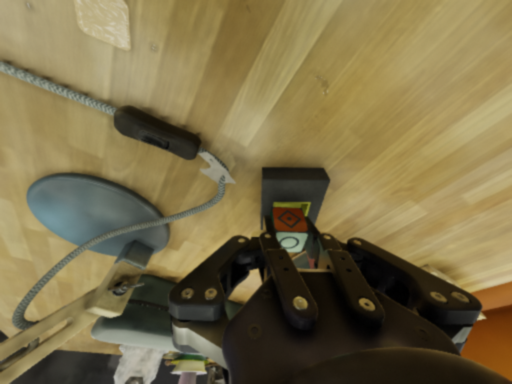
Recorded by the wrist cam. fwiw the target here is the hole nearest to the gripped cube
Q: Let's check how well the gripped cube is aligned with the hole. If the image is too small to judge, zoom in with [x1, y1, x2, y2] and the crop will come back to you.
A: [210, 160, 310, 260]
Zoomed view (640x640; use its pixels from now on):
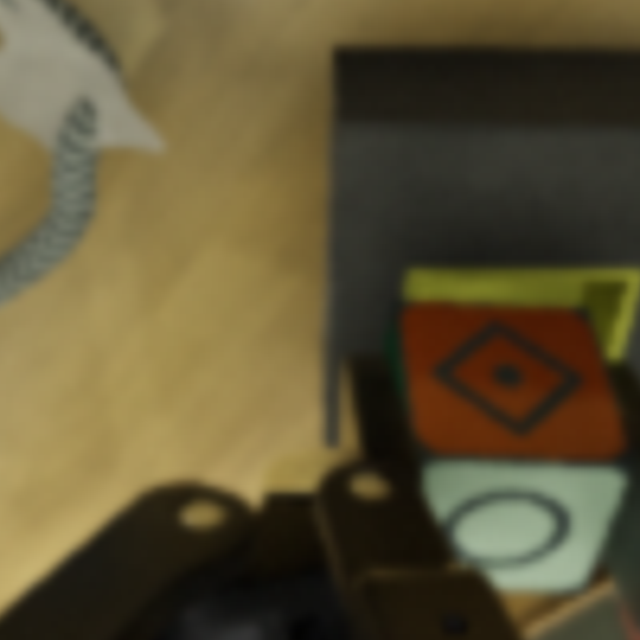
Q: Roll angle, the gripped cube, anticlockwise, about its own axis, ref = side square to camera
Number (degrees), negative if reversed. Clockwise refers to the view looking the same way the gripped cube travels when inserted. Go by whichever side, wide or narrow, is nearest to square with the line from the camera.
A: -18
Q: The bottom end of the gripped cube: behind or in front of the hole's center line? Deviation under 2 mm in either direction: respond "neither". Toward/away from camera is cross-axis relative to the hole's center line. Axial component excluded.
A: In front
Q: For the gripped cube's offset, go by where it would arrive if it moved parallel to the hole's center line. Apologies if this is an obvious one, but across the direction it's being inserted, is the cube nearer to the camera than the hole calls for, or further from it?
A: nearer
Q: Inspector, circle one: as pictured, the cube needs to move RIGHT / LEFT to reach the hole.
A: Right
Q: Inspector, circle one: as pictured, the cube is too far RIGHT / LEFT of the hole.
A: Left
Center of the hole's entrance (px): (511, 350)
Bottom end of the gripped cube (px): (473, 370)
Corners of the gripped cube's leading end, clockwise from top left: (392, 297), (588, 306), (545, 435), (368, 428)
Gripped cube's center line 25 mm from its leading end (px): (499, 504)
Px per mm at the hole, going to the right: 6.2
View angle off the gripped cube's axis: 48°
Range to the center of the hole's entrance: 18.6 cm
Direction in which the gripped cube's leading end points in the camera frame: [-0.02, -0.62, 0.78]
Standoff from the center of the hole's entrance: 8.0 mm
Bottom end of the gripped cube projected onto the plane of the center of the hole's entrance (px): (467, 332)
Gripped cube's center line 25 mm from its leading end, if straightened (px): (495, 507)
